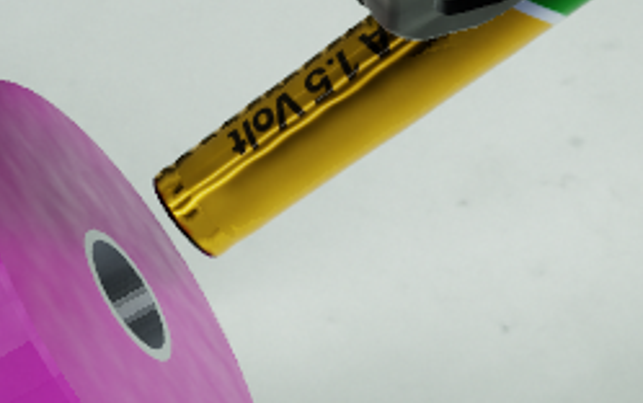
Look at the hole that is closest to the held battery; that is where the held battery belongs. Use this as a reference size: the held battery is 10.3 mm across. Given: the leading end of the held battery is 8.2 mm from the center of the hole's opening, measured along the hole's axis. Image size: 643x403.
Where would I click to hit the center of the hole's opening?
[128, 293]
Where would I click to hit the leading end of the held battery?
[183, 218]
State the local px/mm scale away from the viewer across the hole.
3.1
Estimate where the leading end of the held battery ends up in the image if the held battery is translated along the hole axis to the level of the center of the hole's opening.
[114, 258]
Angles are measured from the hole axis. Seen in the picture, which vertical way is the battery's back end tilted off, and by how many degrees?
Up, 5°
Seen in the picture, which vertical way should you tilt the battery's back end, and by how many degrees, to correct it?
Down, 5°
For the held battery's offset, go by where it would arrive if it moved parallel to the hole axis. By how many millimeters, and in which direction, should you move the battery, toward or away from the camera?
2.0 mm toward the camera
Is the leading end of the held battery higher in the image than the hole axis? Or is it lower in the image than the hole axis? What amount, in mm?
3.7 mm higher
